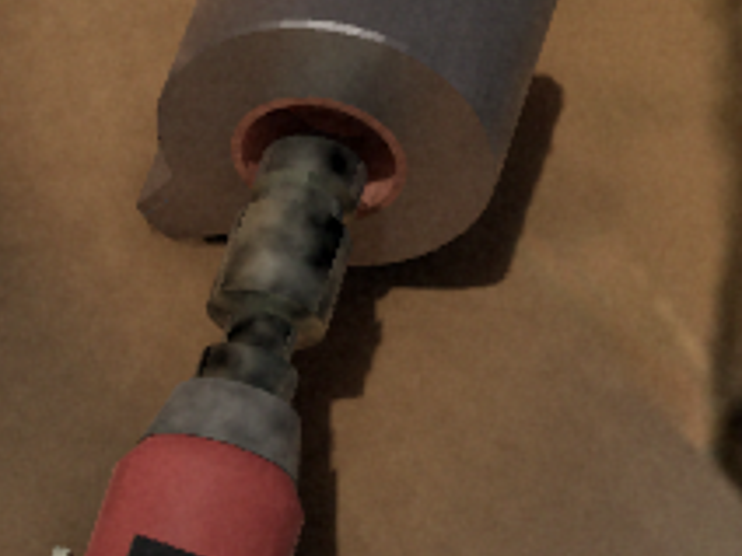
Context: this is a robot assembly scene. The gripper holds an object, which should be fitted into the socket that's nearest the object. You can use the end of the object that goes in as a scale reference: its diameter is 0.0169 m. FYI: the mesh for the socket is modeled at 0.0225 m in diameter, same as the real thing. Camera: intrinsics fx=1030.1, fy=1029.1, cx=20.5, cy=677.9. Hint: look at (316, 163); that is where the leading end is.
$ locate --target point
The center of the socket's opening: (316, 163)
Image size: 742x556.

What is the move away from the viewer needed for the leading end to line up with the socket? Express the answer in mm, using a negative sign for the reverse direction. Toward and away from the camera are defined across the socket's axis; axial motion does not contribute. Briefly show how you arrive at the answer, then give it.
Leading end at (316, 163), socket at (316, 163)
Gap along the axis ≈ 1.8 mm
Pushed straight in, it lands at (320, 152)
Its miss has a component of 11.5 px toward the viewer
Scale that way ≈ 4.79 px/mm
Offset = 11.5 / 4.79 = 2.4 mm
So: 2.4
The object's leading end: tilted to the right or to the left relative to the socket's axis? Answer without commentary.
left
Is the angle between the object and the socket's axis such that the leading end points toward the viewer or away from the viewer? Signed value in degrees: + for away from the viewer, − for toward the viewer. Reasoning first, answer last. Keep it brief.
If it were straight, the object would be seen about 54° from end-on
It's seen about 58° from end-on
Its tail end leans 58 - 54 = 4° away from the viewer, so its leading end points toward the viewer
So: -4
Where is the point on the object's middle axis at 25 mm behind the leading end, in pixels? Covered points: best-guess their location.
(262, 327)
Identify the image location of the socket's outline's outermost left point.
(241, 141)
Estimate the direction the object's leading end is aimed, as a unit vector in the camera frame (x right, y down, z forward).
[0.32, -0.95, 0.05]
